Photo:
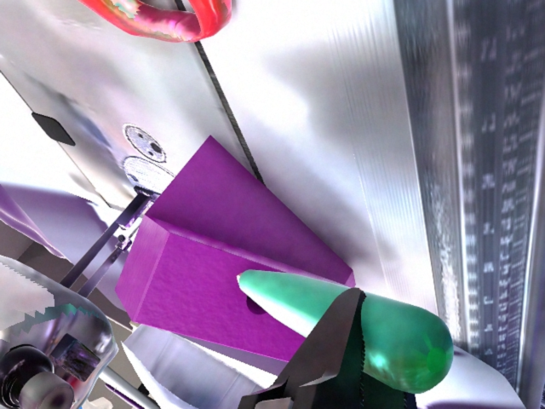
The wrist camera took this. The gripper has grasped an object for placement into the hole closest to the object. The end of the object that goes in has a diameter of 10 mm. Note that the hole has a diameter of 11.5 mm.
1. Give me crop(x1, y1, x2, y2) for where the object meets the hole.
crop(160, 180, 320, 340)
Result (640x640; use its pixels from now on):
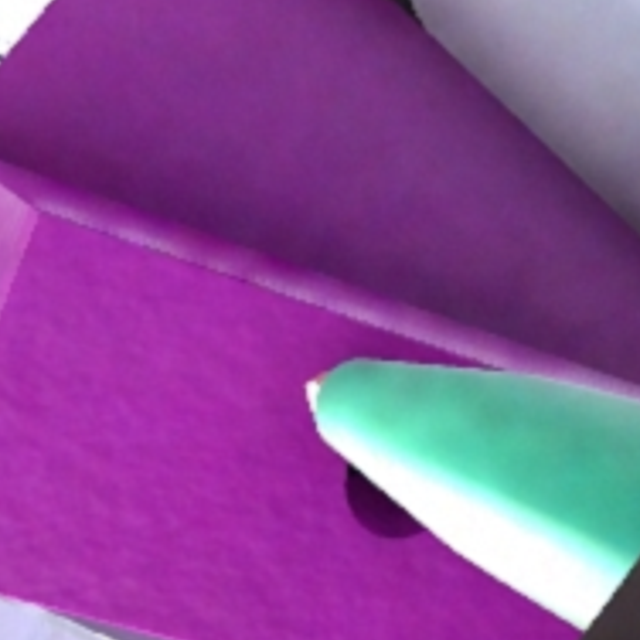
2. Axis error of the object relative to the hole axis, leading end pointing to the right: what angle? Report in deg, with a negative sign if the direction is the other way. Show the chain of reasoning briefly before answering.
Leading end at (311, 386)
50 mm back along its center line: (615, 513)
If it were straight, that would be at (574, 570)
The difference has a component of 42.2 px to the right
At about 13.15 px/mm, that's 42.2 / 13.15 = 3.2 mm
Its tail end leans asin(3.2 / 50) = 4° that way, so its leading end points to the left
Answer: -4
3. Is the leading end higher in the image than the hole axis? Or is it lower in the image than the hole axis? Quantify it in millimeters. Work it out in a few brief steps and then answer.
Leading end at (311, 386), hole at (403, 477)
Gap along the axis ≈ 2.3 mm
Pushed straight in, it lands at (302, 380)
Its miss has a component of 110.8 px toward the top of the picture
Scale that way ≈ 10.67 px/mm
Offset = 110.8 / 10.67 = 10.4 mm
Answer: higher, 10.4 mm
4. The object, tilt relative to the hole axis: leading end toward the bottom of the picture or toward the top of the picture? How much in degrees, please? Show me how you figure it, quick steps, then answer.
Leading end at (311, 386)
50 mm back along its center line: (615, 513)
If it were straight, that would be at (574, 570)
The difference has a component of 48.8 px toward the top of the picture
At about 14.12 px/mm, that's 48.8 / 14.12 = 3.5 mm
Its tail end leans asin(3.5 / 50) = 4° that way, so its leading end points toward the bottom of the picture
Answer: down, 4°
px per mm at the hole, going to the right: 10.1
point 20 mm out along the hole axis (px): (498, 546)
